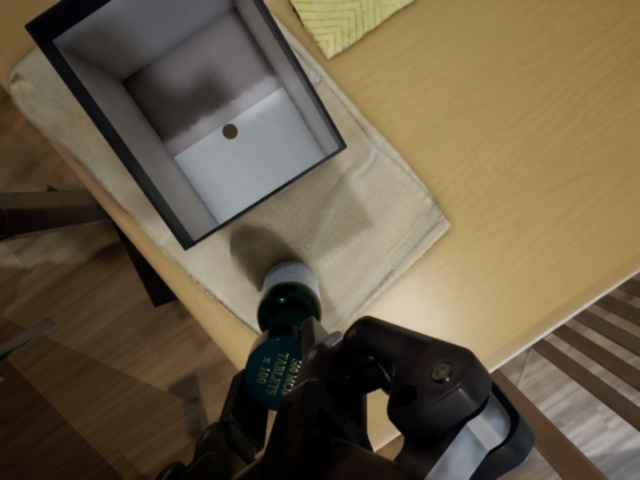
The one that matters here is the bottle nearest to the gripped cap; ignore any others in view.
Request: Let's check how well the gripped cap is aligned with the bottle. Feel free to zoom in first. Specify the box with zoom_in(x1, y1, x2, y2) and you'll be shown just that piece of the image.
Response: zoom_in(230, 240, 390, 400)
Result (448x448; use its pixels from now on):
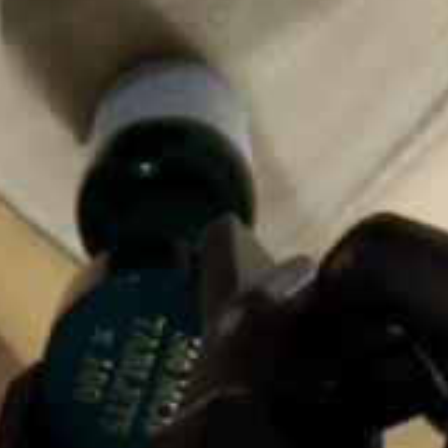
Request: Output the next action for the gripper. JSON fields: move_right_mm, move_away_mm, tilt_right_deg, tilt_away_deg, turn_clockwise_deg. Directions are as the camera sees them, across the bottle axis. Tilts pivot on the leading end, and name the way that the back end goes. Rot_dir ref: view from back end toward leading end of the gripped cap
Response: {"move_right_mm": 0.3, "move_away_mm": 8.3, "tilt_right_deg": 1, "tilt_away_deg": -1, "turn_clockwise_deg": 0}
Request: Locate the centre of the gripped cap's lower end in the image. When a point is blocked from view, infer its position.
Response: [160, 339]
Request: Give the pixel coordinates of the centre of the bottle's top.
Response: [165, 247]
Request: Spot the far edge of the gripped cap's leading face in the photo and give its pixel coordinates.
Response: [156, 438]
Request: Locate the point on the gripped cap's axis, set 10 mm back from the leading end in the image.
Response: [158, 368]
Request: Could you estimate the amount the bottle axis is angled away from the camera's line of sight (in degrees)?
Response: 23 degrees
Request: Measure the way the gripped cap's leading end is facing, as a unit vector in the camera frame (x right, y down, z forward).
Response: [-0.05, -0.17, 0.98]
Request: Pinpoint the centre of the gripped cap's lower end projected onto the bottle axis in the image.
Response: [160, 381]
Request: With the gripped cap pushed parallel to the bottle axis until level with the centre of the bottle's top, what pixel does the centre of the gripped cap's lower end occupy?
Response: [165, 215]
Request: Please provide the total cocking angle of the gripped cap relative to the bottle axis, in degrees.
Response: 1 degree
